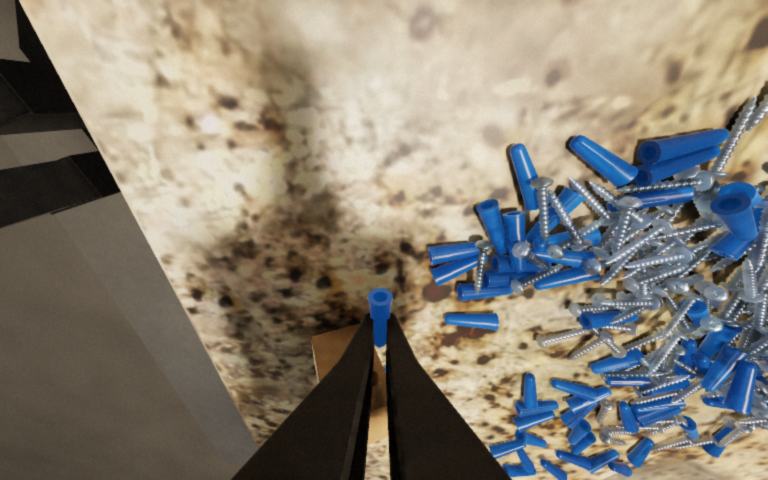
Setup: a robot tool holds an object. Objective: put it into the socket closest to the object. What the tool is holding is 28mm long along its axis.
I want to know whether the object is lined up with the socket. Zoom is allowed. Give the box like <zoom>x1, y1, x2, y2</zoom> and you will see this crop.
<zoom>310, 290, 460, 440</zoom>
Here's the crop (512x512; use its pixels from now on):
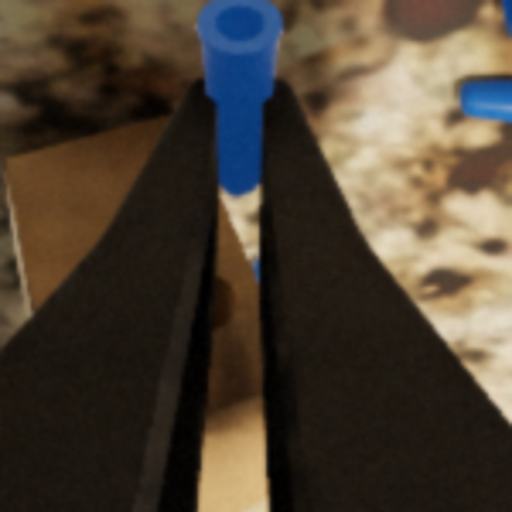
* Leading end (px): (239, 182)
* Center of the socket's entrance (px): (204, 302)
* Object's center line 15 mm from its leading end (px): (239, 102)
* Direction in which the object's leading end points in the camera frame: [-0.01, 0.84, 0.54]
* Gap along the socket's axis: 22.3 mm
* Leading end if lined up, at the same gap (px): (204, 188)
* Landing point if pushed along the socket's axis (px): (235, 296)
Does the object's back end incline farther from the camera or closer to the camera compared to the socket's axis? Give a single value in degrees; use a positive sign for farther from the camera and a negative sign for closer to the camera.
-5
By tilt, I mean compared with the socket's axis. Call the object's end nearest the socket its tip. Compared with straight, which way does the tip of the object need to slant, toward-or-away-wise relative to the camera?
Toward the camera
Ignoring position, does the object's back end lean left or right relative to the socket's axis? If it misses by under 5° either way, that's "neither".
neither
